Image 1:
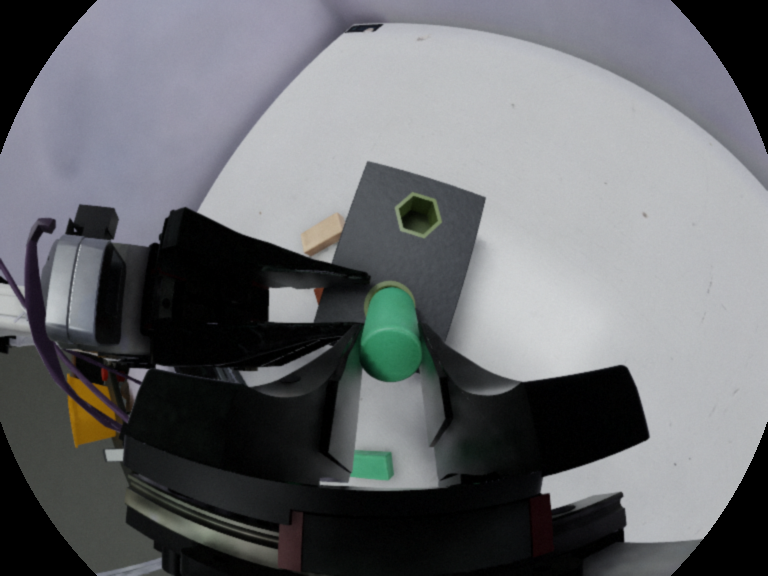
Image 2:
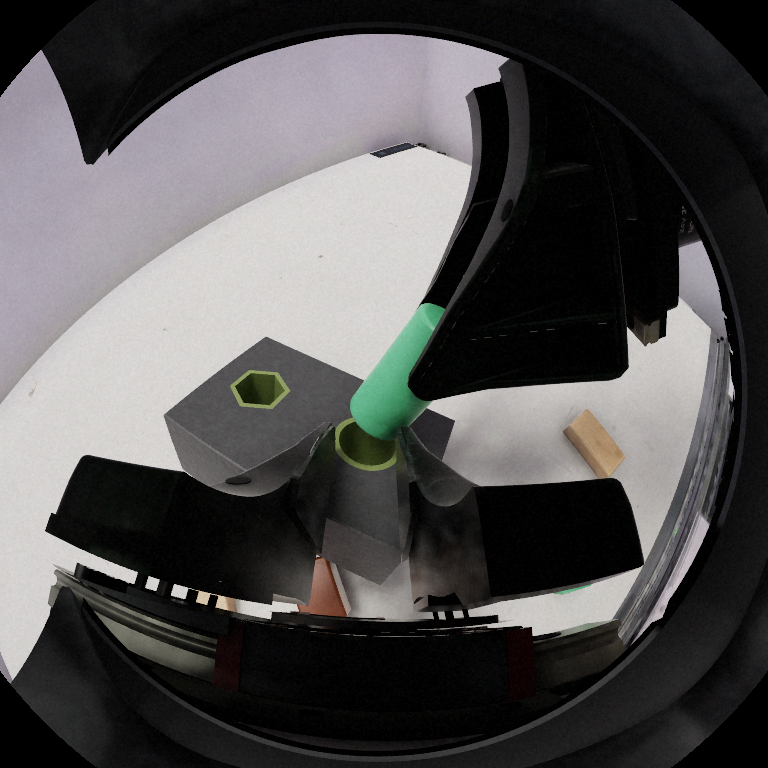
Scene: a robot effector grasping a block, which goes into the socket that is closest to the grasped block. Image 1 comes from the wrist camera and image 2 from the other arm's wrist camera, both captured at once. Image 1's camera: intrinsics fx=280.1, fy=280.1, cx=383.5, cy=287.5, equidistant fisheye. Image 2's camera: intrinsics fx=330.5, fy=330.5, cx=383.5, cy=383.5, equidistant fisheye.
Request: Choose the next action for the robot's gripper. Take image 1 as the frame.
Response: Swing the block's rear end 18° up in the image, pivoting on its leading end. Move the block 1.5 mm left. Then slide it straight in.
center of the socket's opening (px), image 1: [389, 306]
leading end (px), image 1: [391, 308]
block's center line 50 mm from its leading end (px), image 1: [391, 344]
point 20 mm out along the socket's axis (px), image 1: [389, 308]
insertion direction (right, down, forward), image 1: [0.03, 0.02, 1.00]
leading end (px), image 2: [375, 416]
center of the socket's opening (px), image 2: [367, 442]
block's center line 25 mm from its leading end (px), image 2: [402, 384]
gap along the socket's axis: 18.8 mm
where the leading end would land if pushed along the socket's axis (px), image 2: [368, 440]
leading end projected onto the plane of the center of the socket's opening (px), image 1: [391, 307]
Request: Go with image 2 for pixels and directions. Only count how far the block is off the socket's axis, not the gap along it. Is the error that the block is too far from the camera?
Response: Yes
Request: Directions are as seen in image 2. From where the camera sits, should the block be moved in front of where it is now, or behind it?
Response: in front
